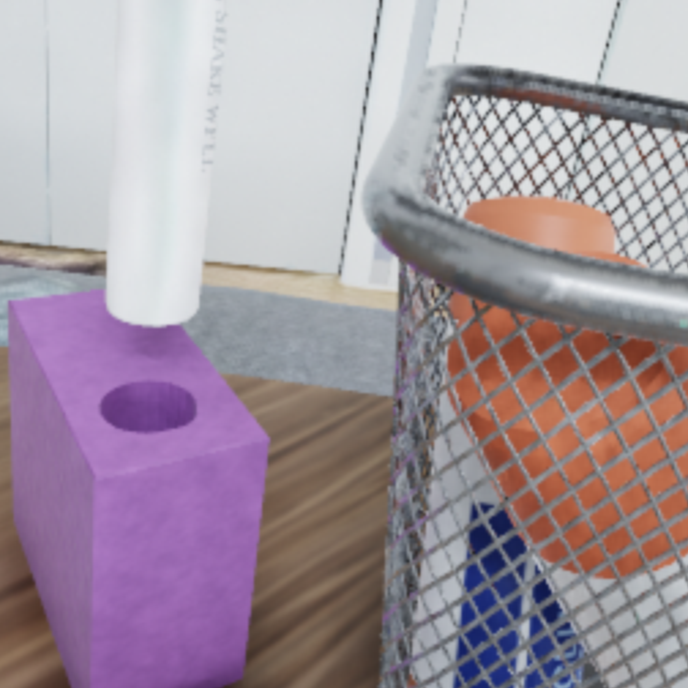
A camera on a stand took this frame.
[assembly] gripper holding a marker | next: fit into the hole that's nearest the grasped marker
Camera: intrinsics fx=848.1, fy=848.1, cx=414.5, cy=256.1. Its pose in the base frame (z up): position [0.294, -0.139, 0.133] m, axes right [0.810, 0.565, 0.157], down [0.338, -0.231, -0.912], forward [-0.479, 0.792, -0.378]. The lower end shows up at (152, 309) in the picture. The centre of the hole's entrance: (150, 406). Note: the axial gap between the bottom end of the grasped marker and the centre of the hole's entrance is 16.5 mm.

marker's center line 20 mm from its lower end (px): (160, 185)
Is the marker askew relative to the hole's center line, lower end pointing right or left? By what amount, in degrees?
1 degree left
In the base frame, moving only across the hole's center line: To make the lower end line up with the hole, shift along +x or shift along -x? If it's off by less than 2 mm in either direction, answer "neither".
neither
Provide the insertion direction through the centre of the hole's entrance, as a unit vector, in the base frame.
[0.00, 0.00, -1.00]
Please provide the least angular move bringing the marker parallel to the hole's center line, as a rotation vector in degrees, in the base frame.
[3, 2, 0]
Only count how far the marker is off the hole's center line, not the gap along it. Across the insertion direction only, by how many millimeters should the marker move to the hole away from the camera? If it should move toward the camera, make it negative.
-1.6 mm
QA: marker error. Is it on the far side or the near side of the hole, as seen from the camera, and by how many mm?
Far side, 1.6 mm
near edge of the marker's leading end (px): (151, 329)
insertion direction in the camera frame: [-0.16, 0.91, 0.38]
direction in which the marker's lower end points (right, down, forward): [-0.16, 0.93, 0.33]
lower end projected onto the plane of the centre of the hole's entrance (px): (148, 400)
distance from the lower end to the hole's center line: 1.7 mm
